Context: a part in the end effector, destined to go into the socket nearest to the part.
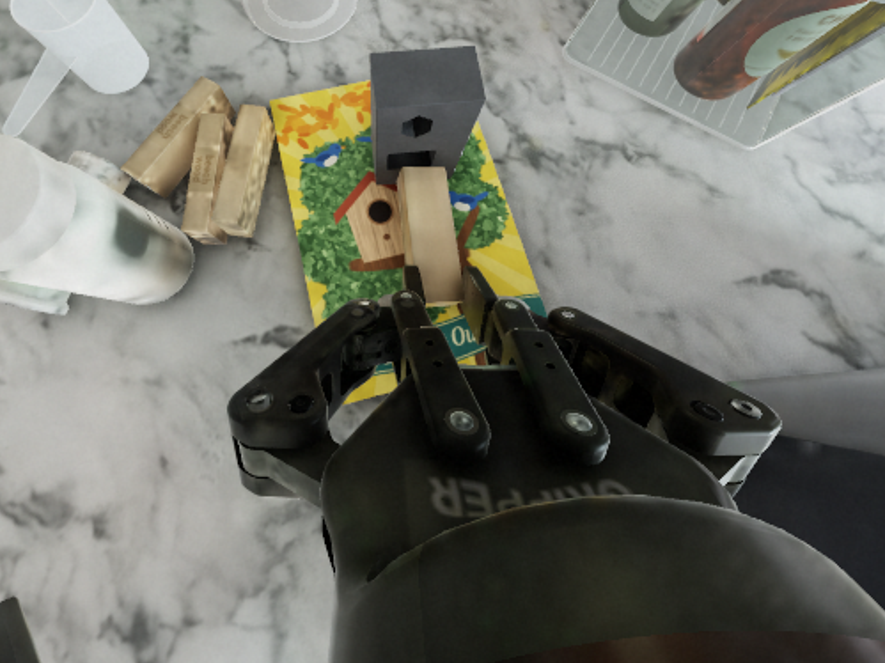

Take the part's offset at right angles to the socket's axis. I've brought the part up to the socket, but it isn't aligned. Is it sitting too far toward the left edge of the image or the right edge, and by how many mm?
The right edge, 4 mm

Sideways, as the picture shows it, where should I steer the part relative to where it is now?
Further left

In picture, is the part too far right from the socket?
Yes

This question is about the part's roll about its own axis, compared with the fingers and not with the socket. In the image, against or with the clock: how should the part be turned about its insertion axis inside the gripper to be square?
against the clock

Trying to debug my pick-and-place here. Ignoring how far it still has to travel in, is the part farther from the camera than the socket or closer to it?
Farther

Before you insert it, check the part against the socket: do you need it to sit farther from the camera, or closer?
Closer

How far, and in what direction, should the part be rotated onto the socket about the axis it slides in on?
9 degrees counterclockwise

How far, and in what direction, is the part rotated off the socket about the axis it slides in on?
9 degrees clockwise
